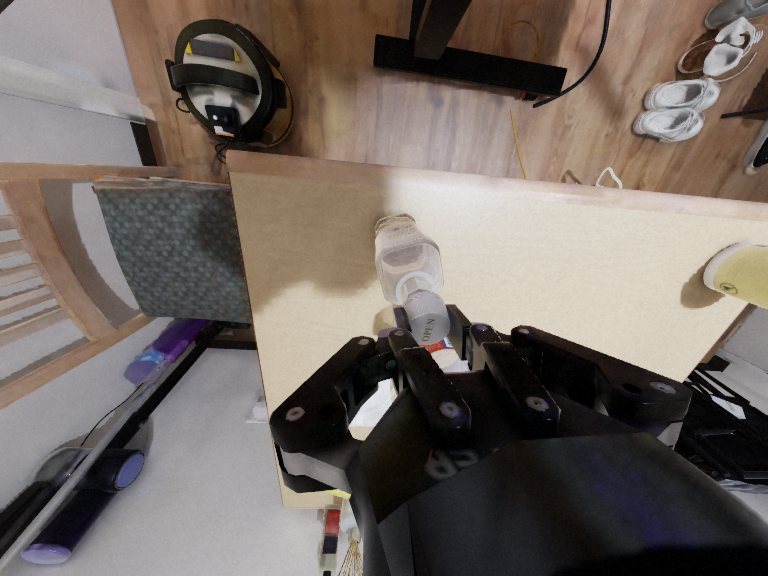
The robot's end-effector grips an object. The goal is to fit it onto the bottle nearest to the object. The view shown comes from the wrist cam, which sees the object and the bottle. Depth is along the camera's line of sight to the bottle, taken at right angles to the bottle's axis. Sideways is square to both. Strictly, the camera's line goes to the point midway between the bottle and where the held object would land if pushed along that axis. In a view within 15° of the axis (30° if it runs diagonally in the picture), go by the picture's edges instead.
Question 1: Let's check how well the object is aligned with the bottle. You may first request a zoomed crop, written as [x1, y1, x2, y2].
[380, 250, 480, 350]
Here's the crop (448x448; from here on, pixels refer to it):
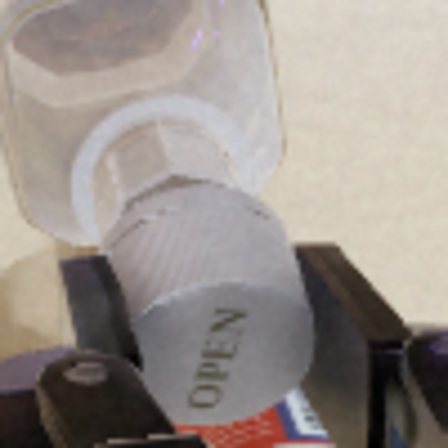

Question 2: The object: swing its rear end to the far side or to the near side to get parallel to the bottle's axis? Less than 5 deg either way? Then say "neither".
Near side

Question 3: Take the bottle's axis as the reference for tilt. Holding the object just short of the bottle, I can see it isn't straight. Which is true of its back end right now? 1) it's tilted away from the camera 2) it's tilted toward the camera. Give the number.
1

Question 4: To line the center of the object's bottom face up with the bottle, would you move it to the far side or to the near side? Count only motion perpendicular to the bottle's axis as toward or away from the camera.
Near side

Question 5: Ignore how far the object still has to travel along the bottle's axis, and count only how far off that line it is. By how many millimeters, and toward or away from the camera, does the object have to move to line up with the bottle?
3 mm toward the camera.

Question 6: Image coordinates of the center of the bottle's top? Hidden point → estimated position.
(182, 237)

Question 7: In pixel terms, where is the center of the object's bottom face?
(191, 262)

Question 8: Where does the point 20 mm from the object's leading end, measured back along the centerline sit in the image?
(216, 353)

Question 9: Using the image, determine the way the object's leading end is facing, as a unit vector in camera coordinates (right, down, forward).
[-0.05, -0.59, 0.81]

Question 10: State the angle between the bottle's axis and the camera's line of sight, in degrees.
31 deg

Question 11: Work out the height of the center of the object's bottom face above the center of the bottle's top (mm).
4 mm

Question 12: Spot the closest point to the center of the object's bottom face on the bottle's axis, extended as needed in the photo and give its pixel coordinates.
(186, 249)

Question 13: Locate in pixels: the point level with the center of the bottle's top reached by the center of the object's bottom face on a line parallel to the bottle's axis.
(186, 250)
